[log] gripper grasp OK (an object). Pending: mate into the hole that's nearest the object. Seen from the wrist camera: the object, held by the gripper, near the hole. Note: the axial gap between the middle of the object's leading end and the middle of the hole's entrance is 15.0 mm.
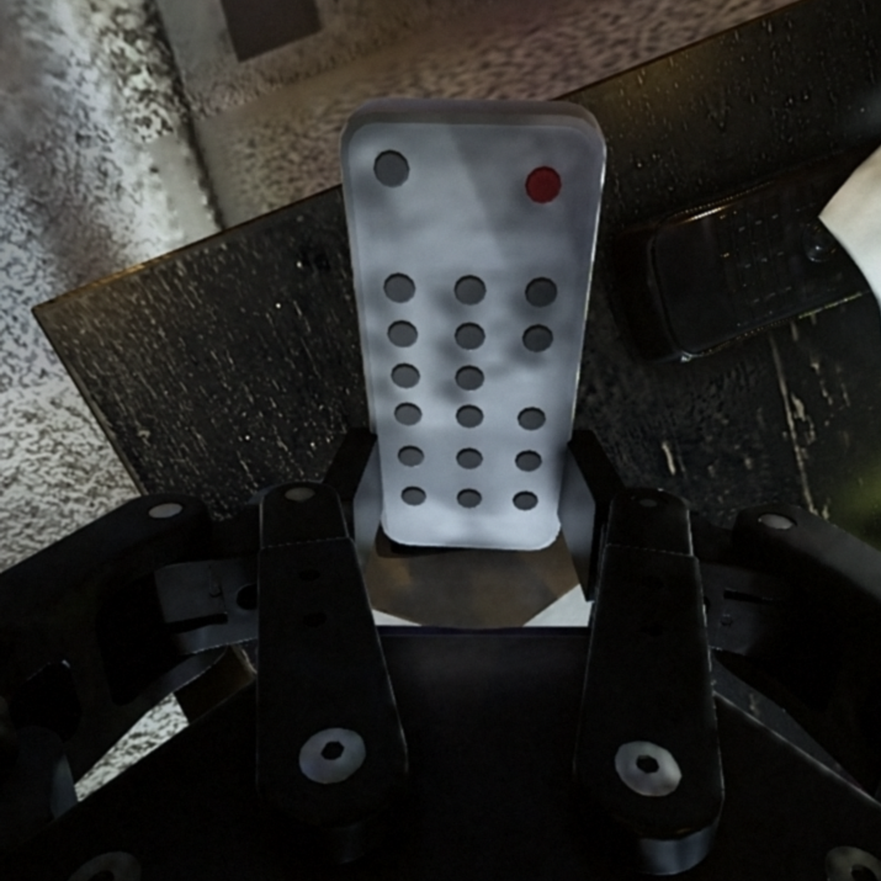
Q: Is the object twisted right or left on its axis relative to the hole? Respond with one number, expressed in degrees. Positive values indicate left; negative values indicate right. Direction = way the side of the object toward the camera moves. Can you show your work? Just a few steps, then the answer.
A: Across its leading end, its midline runs from [396, 532] to [545, 539]
Matched to the hole, that would run from [395, 545] to [543, 527]
So it's rolled about 13° left
=> 13
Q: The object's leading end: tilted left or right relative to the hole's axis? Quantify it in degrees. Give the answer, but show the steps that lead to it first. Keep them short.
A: Leading end at [470, 536]
50 mm back along its center line: [471, 369]
If it were straight, that would be at [469, 373]
The difference has a component of 1.3 px right
At about 4.82 px/mm, that's 1.3 / 4.82 = 0.3 mm
Its tail end leans asin(0.3 / 50) = 0° that way
=> 0°
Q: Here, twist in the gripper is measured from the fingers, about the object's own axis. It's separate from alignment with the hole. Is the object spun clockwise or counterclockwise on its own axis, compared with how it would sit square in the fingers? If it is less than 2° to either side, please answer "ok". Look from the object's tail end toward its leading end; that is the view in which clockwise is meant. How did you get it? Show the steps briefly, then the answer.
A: Across its leading end, its midline runs from [396, 532] to [545, 539]
Square in the fingers, that would run from [395, 536] to [545, 536]
So it's rolled about 4° clockwise
=> Clockwise
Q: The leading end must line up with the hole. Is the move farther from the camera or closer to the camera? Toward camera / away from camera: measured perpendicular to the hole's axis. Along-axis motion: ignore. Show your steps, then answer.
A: Leading end at [470, 536], hole at [467, 531]
Gap along the axis ≈ 15.0 mm
Pushed straight in, it lands at [470, 573]
Its miss has a component of 41.8 px closer to the camera
Scale that way ≈ 2.76 px/mm
Offset = 41.8 / 2.76 = 15.1 mm
=> Farther
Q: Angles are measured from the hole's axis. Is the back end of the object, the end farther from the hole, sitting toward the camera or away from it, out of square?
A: Away from it
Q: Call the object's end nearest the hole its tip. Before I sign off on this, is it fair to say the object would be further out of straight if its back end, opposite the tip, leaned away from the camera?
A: Yes
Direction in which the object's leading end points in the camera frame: [-0.01, 0.79, 0.62]
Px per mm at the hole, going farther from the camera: 2.6
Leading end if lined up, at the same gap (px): [467, 494]
